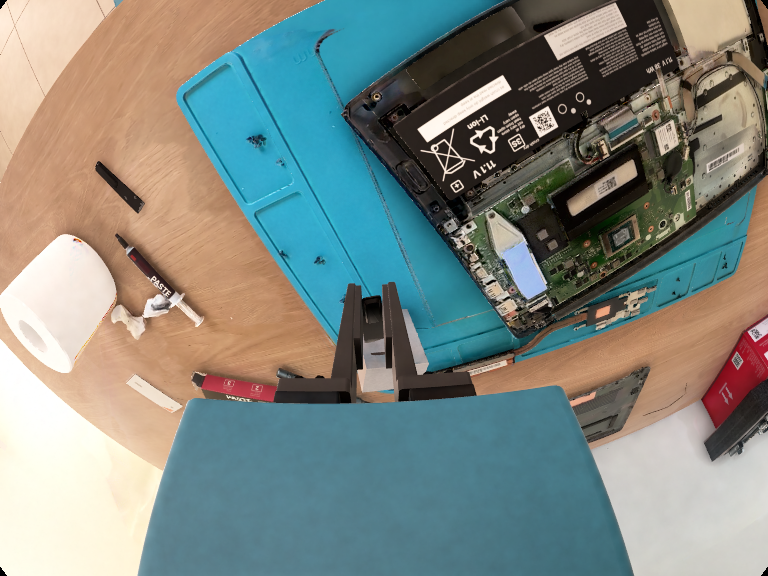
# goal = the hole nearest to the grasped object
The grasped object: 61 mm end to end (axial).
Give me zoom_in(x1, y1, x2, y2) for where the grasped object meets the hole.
zoom_in(300, 250, 420, 370)
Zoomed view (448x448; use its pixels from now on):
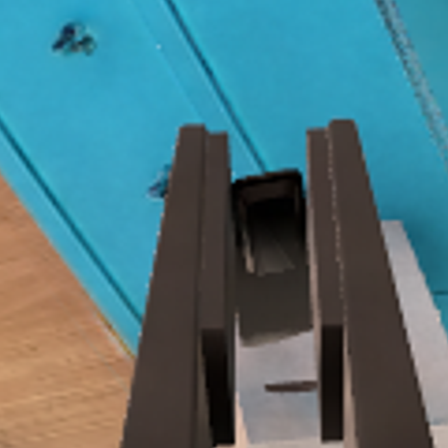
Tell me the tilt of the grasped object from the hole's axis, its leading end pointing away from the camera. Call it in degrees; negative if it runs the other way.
21.6
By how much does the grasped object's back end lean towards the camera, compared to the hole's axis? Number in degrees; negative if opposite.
21.6
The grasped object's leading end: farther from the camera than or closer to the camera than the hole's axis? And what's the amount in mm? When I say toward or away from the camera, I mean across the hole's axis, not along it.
1.6 mm closer
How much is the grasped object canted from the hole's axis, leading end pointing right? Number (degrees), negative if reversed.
4.9
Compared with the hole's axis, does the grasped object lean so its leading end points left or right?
right
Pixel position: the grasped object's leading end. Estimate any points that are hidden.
(279, 339)
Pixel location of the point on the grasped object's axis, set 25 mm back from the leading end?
(275, 284)
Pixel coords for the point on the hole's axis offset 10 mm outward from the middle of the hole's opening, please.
(312, 352)
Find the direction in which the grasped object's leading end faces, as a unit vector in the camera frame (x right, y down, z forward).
[0.00, 0.51, 0.86]
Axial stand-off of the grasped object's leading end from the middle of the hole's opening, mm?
13.6 mm
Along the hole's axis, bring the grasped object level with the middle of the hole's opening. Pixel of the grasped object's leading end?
(270, 385)
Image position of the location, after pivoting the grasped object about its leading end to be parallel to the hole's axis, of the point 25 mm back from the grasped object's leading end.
(298, 241)
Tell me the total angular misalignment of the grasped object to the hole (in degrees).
22.1
